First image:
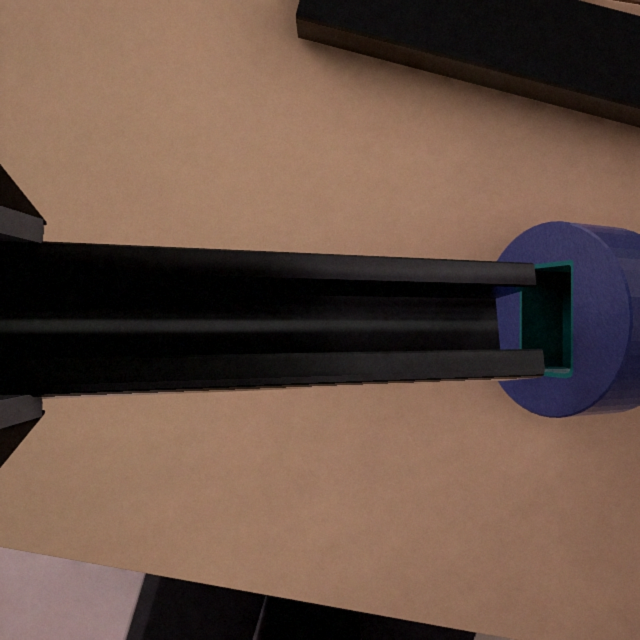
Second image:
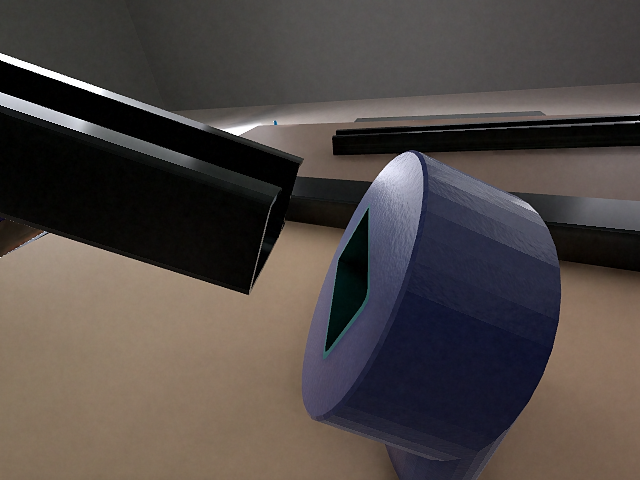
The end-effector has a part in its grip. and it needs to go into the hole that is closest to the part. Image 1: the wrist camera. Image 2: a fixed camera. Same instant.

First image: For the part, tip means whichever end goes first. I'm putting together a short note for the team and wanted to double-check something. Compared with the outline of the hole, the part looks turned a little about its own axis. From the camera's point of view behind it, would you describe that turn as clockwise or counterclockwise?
Counterclockwise
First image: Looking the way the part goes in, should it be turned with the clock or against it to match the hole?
With it
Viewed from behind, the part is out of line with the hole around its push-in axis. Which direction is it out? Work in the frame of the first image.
Counterclockwise
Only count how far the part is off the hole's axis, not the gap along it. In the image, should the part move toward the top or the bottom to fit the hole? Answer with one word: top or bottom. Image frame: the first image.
top
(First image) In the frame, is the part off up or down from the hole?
down
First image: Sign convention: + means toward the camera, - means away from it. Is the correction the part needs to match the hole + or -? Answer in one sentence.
The correction is -.
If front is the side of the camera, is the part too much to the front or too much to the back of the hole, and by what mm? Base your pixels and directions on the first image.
Too much to the front, 10.3 mm.
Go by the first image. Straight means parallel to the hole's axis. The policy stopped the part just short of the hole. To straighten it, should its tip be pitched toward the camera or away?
Its tip should be pitched away from the camera.
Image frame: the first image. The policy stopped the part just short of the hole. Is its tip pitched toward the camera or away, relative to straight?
Its tip is pitched toward the camera.
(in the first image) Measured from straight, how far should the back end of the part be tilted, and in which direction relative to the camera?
4.4°, toward the camera
